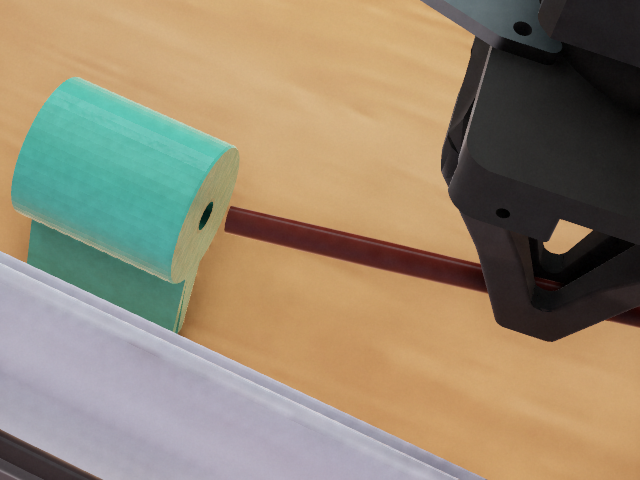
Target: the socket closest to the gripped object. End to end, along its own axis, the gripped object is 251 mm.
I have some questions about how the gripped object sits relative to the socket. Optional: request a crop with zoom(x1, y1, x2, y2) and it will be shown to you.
zoom(180, 150, 350, 320)
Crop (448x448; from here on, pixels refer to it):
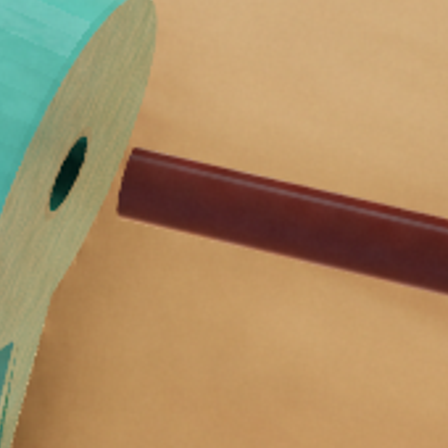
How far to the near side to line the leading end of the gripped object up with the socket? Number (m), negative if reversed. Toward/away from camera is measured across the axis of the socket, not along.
-0.0033
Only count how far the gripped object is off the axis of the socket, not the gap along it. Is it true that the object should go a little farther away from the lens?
Yes
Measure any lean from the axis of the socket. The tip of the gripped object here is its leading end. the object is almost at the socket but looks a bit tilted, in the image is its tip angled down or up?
its tip is angled down.
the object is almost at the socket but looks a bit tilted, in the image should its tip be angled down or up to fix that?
its tip should be angled up.
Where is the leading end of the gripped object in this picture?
(127, 182)
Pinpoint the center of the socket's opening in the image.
(68, 173)
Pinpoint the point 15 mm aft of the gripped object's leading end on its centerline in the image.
(291, 220)
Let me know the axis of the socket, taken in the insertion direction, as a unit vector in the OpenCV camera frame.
[-0.90, -0.40, 0.17]
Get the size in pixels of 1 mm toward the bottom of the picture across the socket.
11.2
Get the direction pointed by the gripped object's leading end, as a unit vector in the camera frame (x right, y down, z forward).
[-0.97, -0.22, 0.12]
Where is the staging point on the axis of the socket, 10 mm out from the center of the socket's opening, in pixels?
(168, 218)
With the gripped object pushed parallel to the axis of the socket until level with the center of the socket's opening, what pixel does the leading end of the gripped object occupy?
(66, 155)
